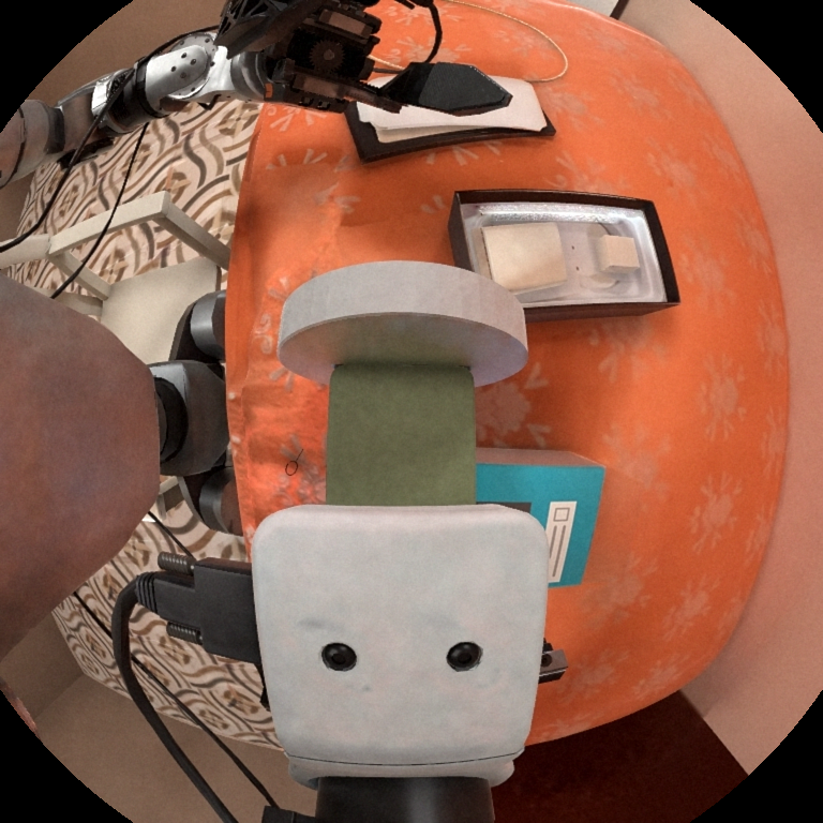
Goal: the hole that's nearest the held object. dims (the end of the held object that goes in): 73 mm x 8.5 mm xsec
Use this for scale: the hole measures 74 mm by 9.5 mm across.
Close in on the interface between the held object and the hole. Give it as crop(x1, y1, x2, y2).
crop(240, 300, 490, 550)
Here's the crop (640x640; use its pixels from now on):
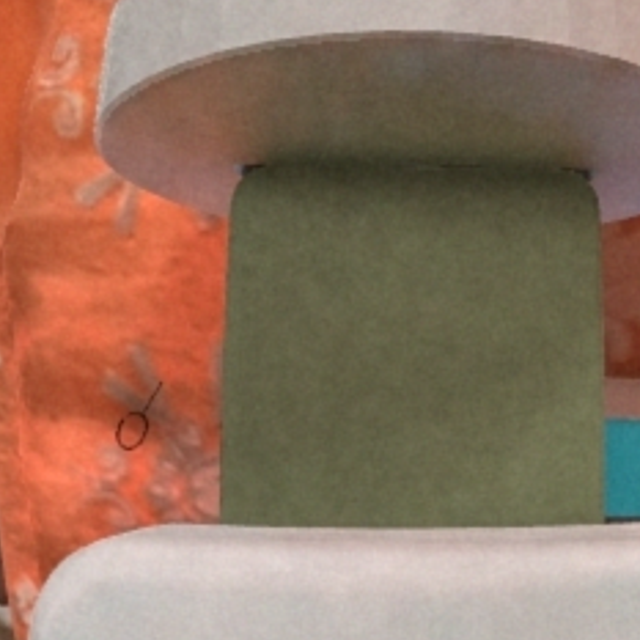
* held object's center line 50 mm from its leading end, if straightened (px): (412, 423)
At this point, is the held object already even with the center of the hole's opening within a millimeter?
yes
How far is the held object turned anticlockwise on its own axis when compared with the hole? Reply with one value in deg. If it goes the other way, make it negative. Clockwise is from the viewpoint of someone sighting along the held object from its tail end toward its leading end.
0.1
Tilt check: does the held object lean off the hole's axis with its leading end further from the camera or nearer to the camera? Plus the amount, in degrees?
further, 0.8 degrees
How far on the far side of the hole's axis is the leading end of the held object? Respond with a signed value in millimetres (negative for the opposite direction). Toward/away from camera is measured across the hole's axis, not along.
-3
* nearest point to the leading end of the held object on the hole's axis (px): (416, 172)
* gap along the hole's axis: 0 mm
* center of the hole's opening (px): (416, 171)
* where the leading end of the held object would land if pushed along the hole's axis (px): (415, 167)
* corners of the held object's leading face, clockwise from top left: (247, 162), (583, 166), (576, 178), (254, 174)
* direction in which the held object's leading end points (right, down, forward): [0.01, -0.98, 0.17]
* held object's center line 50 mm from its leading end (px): (413, 423)
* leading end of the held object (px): (415, 168)
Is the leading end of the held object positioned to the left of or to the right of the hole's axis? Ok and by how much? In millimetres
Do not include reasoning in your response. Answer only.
0 mm
